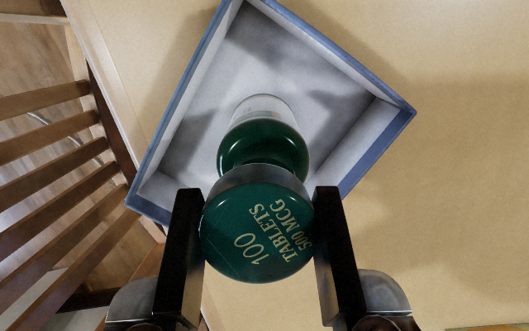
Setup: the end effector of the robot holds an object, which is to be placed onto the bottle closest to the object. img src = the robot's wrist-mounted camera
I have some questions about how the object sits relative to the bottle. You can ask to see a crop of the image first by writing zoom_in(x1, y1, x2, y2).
zoom_in(170, 140, 340, 310)
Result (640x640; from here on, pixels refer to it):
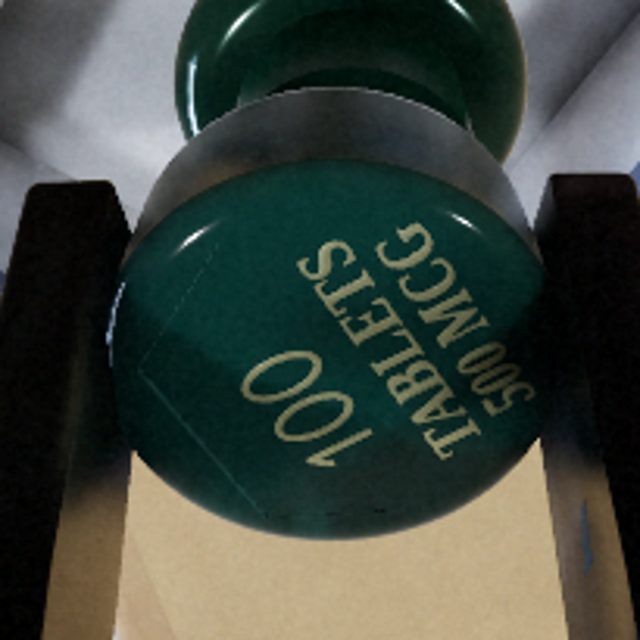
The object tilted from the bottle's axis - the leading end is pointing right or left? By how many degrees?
Left, 1°
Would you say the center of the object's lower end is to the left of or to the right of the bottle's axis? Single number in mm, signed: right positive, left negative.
-1.8
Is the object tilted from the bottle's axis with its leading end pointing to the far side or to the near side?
Far side
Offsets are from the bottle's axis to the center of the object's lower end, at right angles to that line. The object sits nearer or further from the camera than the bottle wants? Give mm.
Nearer, 1.9 mm.
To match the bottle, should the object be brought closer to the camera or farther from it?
Farther
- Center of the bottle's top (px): (351,186)
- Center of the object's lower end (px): (333,264)
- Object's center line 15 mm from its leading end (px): (333,358)
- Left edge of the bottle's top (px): (220,184)
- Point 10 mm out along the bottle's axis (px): (351,231)
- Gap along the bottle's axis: 19.0 mm
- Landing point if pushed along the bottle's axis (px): (336,172)
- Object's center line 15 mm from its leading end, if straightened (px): (331,362)
